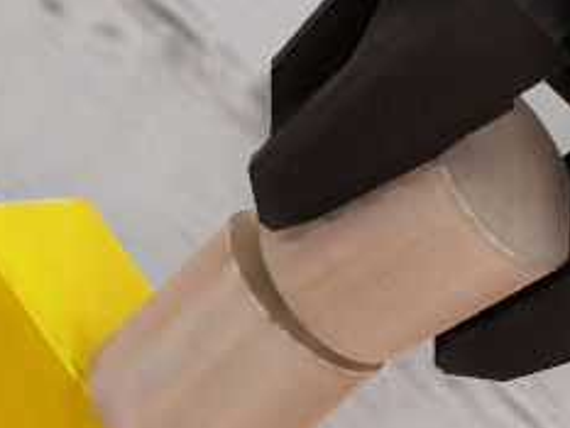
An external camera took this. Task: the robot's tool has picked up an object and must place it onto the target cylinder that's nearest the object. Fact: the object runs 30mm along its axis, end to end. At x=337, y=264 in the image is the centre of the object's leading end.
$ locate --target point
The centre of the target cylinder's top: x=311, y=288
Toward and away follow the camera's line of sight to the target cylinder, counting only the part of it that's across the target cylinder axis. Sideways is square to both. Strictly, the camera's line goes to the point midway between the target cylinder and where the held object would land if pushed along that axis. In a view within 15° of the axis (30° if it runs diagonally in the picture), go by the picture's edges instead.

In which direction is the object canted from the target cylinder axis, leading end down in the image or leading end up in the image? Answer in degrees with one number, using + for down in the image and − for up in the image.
-9.7
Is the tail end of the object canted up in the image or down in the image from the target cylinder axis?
down
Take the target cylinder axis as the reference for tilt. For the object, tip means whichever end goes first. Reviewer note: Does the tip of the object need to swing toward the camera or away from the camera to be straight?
The tip needs to swing 10.8° toward the camera.
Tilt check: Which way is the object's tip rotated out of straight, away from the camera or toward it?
The tip is rotated 10.8° away from the camera.
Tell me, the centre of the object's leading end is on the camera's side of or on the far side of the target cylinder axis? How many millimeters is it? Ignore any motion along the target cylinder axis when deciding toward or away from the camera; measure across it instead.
camera's side, 0.2 mm
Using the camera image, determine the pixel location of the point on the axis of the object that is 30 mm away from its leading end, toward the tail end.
x=507, y=162
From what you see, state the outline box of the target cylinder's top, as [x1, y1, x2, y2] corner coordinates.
[229, 206, 390, 374]
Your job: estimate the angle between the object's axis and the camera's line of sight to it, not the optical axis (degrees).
55.0 degrees
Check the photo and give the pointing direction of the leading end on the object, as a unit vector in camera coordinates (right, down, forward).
[-0.78, 0.43, 0.46]
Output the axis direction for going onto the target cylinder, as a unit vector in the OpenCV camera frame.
[-0.72, 0.62, 0.31]
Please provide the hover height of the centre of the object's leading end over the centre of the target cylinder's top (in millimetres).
5.2 mm
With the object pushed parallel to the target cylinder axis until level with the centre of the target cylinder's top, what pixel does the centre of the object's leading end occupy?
x=310, y=288
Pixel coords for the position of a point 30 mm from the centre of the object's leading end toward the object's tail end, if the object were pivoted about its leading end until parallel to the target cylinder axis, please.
x=495, y=118
